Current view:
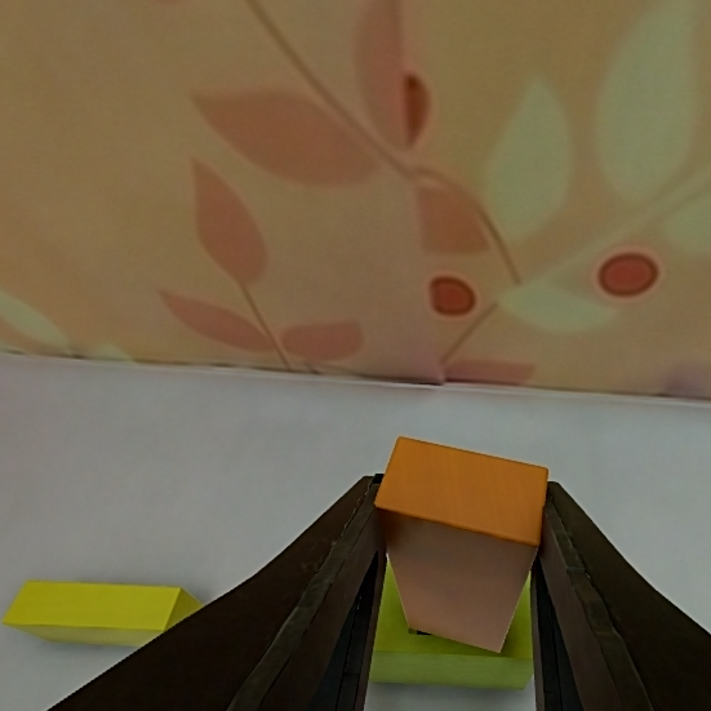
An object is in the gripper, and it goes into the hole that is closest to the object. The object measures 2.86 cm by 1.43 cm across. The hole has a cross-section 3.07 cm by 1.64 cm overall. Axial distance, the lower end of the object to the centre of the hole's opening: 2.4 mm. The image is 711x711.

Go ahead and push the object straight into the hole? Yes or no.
No. Turn the object 11° counterclockwise, as seen from its back end. Move the object 2.8 mm up in the image. Then slide it straight in.
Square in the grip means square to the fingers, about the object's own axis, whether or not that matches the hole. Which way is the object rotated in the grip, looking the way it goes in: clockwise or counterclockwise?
clockwise
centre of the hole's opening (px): (459, 606)
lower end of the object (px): (458, 614)
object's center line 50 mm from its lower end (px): (460, 560)
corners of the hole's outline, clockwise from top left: (413, 576), (507, 581), (508, 639), (407, 633)
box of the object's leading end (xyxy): [407, 578, 508, 653]
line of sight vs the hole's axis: 14°
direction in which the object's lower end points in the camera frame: [-0.01, 0.68, 0.73]
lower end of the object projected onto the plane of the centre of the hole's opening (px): (458, 616)
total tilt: 1°
